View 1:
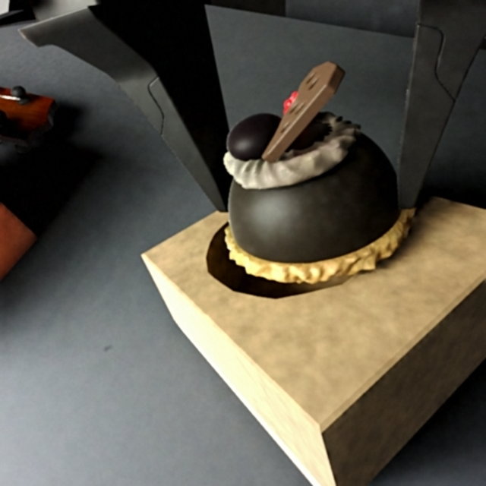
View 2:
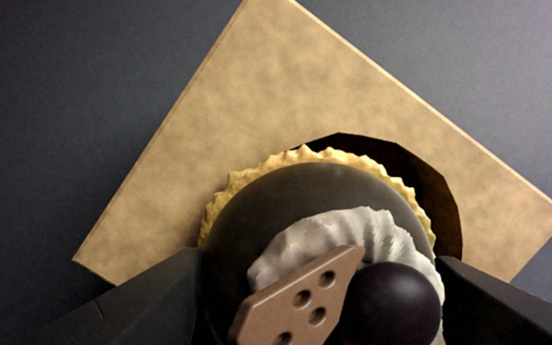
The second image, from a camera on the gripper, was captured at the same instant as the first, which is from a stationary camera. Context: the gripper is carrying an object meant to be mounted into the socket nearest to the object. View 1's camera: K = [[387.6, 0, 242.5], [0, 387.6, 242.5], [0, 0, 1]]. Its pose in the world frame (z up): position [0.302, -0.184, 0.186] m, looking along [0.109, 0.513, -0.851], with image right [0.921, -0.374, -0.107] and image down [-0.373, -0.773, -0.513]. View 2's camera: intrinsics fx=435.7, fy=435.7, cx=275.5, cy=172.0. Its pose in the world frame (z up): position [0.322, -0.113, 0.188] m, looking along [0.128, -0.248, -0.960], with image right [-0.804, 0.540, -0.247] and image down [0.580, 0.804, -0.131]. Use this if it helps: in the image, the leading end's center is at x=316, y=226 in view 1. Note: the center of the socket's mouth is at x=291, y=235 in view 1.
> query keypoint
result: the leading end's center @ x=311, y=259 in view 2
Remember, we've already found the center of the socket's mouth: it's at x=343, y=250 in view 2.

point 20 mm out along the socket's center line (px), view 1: x=280, y=187
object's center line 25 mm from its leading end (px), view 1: x=303, y=163
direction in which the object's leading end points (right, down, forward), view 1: [0.26, 0.79, 0.55]
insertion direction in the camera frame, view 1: [0.26, 0.80, 0.54]
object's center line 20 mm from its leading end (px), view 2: x=319, y=296
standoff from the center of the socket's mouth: 0.0026 m
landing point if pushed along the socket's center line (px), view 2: x=310, y=255
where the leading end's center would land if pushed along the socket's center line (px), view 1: x=317, y=232

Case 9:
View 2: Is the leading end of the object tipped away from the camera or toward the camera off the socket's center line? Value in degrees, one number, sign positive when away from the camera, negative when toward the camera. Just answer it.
0.6

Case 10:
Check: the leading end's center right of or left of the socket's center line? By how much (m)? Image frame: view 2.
left, 0.0092 m

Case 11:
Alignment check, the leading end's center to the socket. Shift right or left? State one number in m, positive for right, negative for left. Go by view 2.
0.0092

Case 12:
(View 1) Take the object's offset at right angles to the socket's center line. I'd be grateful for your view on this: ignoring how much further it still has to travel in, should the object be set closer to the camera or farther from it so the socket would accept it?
farther

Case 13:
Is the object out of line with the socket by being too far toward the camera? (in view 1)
Yes

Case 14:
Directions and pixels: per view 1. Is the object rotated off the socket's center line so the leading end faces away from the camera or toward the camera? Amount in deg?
away, 0.6°

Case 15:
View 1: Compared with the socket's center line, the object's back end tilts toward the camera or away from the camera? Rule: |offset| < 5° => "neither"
neither

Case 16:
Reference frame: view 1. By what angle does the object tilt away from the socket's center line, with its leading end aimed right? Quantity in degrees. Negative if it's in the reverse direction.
0.2

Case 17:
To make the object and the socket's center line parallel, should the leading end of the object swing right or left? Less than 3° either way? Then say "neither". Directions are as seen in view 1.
neither
